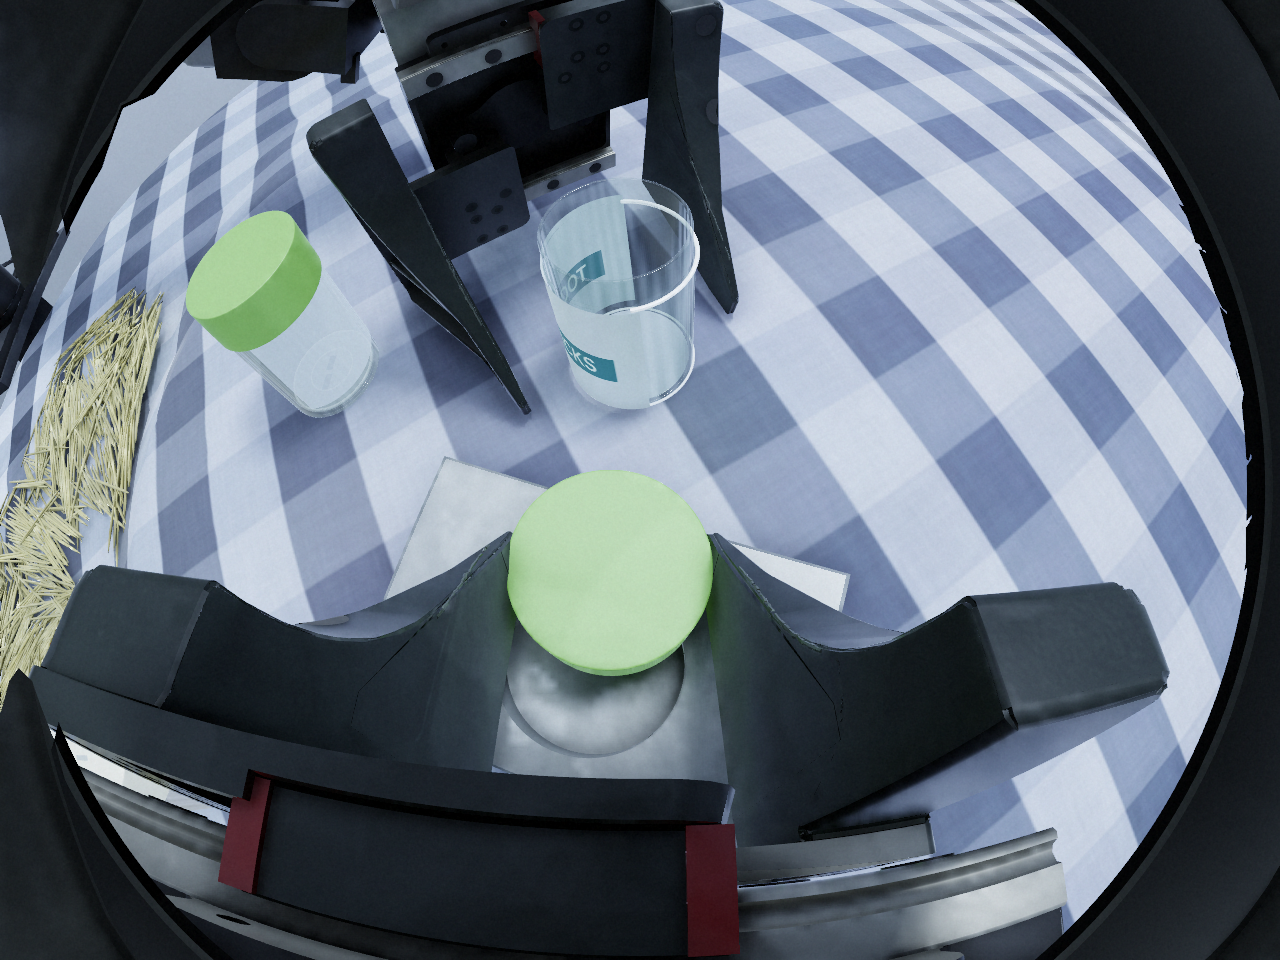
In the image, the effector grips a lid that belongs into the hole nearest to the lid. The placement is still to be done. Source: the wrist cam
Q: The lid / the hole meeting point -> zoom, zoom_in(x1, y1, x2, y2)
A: zoom_in(360, 360, 910, 910)
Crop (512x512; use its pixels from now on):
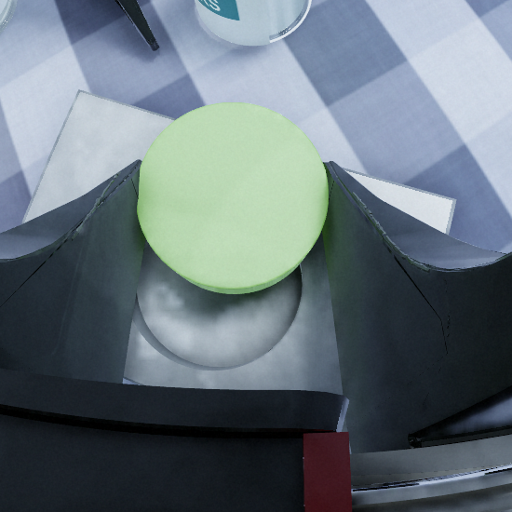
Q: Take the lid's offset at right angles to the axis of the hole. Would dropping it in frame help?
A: Yes
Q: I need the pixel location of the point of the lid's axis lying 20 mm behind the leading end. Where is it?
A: [231, 192]
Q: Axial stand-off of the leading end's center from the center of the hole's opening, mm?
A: Can't tell exactly from nearly end-on: roughly 0 to 13 mm. A look from the side would help.
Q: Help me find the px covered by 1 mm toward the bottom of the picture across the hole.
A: 3.3
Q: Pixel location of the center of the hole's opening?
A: [211, 281]
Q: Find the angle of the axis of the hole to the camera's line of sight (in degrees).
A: 10°
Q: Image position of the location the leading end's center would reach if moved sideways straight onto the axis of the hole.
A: [208, 279]
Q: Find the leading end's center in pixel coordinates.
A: [234, 209]
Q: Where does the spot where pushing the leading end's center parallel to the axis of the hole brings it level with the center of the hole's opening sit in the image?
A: [236, 212]
